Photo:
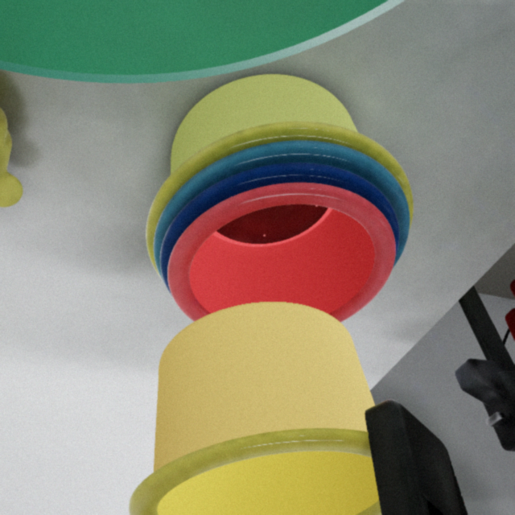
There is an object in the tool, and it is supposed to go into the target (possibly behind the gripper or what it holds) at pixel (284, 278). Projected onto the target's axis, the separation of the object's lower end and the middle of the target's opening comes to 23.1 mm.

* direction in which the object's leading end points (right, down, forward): [-0.12, -0.71, 0.69]
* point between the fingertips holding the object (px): (280, 462)
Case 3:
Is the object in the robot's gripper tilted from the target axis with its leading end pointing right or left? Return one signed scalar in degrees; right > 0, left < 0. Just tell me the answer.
0
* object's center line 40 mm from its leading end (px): (277, 505)
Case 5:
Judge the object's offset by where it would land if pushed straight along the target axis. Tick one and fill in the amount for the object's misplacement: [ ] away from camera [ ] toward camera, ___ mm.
Away from camera, 4 mm
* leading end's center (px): (256, 357)
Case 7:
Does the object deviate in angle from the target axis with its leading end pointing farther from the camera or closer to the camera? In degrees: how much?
farther, 1 deg
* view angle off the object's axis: 57 deg
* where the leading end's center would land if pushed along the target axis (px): (247, 293)
